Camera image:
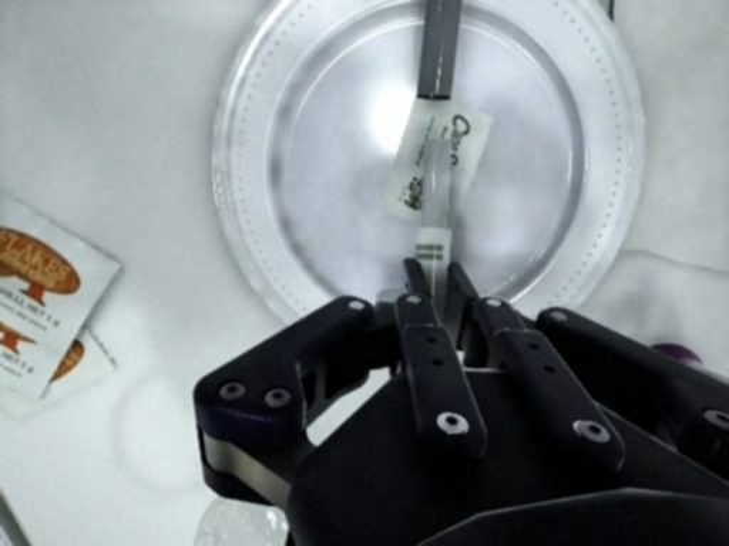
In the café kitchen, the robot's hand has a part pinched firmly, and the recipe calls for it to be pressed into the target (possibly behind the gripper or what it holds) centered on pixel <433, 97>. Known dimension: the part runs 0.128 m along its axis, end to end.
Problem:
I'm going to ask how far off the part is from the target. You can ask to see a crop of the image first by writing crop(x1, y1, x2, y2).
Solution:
crop(360, 40, 560, 240)
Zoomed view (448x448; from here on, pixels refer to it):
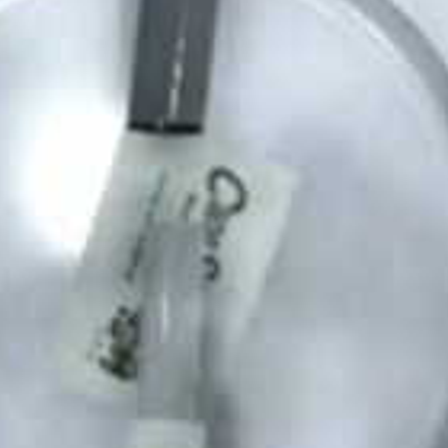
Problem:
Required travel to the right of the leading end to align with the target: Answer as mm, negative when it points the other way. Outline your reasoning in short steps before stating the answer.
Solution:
Leading end at (174,229), target at (165,128)
Gap along the axis ≈ 17.7 mm
Pushed straight in, it lands at (186,126)
Its miss has a component of 21.2 px to the right
Scale that way ≈ 5.57 px/mm
Offset = 21.2 / 5.57 = 3.8 mm
So: -3.8
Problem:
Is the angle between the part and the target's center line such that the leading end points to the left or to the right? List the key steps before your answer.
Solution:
Leading end at (174,229)
30 mm back along its center line: (166,390)
If it were straight, that would be at (155,390)
The difference has a component of 9.4 px to the right
At about 5.33 px/mm, that's 9.4 / 5.33 = 1.8 mm
Its rear end leans asin(1.8 / 30) = 3° that way, so its leading end points to the left
So: left
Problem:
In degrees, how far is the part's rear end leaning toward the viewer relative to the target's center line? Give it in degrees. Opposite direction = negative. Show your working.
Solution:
If it were straight, the part would be seen about 87° from end-on
It's seen about 72° from end-on
Its rear end leans 87 - 72 = 15° toward the viewer, so its leading end points away from the viewer
So: 15
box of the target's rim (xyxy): [127, 121, 203, 134]
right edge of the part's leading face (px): (204,229)
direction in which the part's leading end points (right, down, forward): [0.05, -1.00, -0.02]
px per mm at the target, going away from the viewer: 0.9
